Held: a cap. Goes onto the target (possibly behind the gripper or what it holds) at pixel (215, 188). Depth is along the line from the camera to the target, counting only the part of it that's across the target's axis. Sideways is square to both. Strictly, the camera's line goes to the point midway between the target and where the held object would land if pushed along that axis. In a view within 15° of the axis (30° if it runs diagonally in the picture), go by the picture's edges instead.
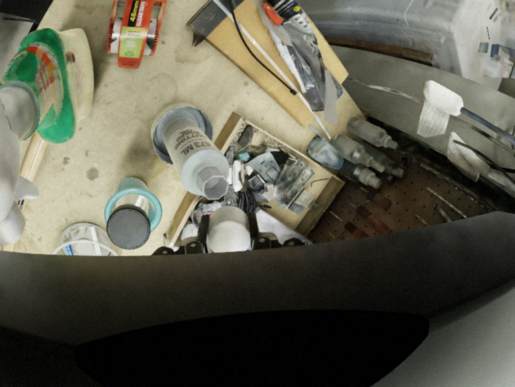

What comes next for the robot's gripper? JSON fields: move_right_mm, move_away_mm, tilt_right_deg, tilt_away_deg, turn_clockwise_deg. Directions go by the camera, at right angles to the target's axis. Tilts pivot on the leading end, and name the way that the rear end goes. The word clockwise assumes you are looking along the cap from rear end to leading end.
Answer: {"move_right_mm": 6.9, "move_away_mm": -8.7, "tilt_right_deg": 15, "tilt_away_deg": 19, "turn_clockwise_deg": 0}
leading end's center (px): (229, 223)
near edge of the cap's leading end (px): (220, 207)
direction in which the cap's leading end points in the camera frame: [-0.09, -0.39, 0.91]
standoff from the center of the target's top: 39 mm
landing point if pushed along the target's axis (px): (213, 198)
